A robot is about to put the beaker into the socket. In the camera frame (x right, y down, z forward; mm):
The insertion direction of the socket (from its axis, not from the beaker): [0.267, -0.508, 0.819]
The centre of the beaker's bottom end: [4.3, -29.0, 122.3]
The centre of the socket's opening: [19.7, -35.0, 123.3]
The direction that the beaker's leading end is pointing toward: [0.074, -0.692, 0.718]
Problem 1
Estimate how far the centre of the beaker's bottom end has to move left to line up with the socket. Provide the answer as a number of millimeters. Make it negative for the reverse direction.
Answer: -13.8
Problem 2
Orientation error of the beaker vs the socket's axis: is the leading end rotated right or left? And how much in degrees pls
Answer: left, 11°
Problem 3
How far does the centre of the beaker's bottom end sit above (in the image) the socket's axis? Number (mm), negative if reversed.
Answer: -4.5
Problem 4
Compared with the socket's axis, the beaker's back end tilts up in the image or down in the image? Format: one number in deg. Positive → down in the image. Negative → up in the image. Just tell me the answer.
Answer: +12
